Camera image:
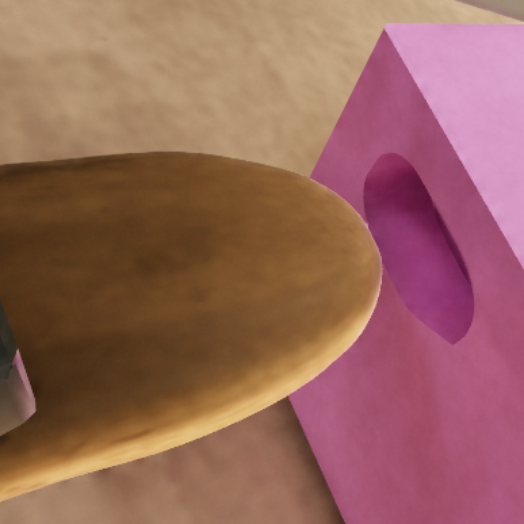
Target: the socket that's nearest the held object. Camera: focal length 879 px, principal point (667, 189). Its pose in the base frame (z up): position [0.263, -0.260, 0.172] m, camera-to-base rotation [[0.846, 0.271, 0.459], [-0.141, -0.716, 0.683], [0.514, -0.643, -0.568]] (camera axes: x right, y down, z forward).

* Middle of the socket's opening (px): (415, 249)
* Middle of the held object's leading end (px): (370, 248)
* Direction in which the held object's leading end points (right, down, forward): [0.66, -0.14, 0.74]

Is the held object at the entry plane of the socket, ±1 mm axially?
No
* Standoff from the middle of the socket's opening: 9 mm
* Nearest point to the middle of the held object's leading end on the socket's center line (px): (362, 261)
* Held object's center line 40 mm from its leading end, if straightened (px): (44, 314)
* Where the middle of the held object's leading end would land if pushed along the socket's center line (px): (423, 237)

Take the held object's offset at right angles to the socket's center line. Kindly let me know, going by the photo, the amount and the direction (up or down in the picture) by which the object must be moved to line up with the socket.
Down, 2 mm

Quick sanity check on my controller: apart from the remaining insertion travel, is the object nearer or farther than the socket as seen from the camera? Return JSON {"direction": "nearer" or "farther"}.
{"direction": "nearer"}

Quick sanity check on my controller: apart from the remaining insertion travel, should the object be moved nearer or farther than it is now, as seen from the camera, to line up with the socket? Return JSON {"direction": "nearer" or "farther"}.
{"direction": "farther"}

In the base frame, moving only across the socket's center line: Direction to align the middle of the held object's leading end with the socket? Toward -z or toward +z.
-z

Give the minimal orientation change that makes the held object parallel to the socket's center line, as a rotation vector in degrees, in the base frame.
[0, 0, 0]

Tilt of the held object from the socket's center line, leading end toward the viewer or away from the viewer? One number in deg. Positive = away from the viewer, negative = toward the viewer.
0

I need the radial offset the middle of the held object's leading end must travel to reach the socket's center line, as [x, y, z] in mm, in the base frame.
[-0.1, 0.2, -3.4]

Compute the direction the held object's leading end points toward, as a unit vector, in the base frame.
[0.86, 0.52, 0.01]
